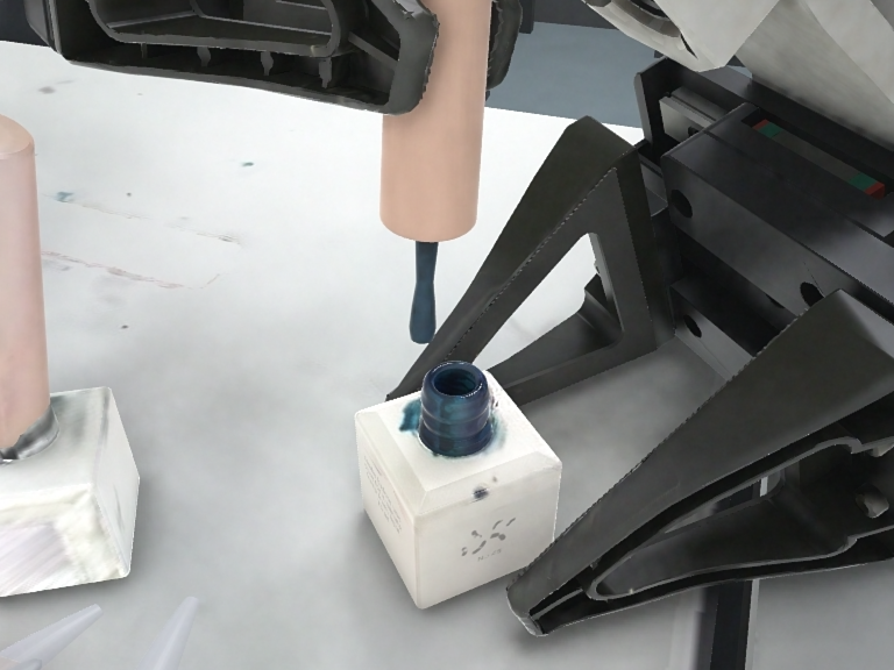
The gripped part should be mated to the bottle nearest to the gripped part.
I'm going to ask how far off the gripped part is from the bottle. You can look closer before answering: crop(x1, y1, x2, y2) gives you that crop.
crop(300, 230, 520, 450)
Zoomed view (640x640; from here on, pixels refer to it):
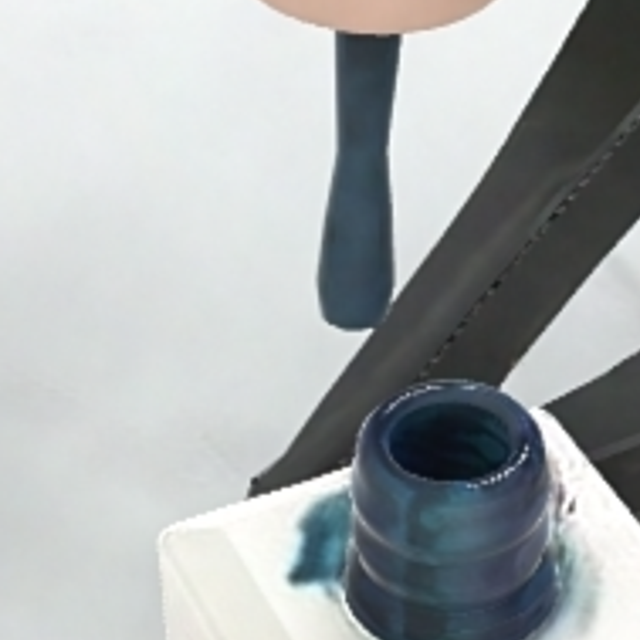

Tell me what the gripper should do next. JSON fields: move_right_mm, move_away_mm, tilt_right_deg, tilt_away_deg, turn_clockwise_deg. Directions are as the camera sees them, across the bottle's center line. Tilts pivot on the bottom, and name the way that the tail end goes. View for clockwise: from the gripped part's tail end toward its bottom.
{"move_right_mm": 5.9, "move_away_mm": -4.5, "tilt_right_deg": -4, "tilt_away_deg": -1, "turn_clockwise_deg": 0}
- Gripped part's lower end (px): [353, 322]
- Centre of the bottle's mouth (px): [450, 434]
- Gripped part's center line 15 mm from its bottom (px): [363, 115]
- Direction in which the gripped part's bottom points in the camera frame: [-0.06, 0.80, 0.60]
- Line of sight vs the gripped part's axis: 52 degrees
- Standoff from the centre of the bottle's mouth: 5.2 mm
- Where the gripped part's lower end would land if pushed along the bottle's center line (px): [354, 387]
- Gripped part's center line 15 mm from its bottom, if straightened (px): [347, 118]
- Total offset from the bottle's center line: 7.4 mm
